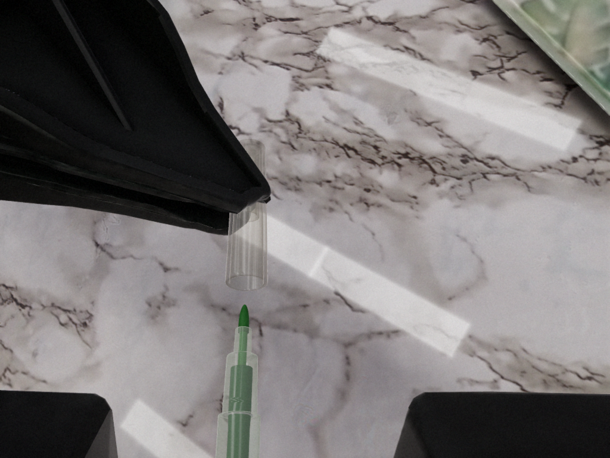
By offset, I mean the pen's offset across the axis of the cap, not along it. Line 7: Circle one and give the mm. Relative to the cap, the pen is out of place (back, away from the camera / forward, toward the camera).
Back, away from the camera, 3 mm
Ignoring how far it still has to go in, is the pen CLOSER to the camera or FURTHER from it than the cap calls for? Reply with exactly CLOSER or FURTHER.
FURTHER
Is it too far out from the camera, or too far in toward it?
Too far out from the camera, 3 mm.
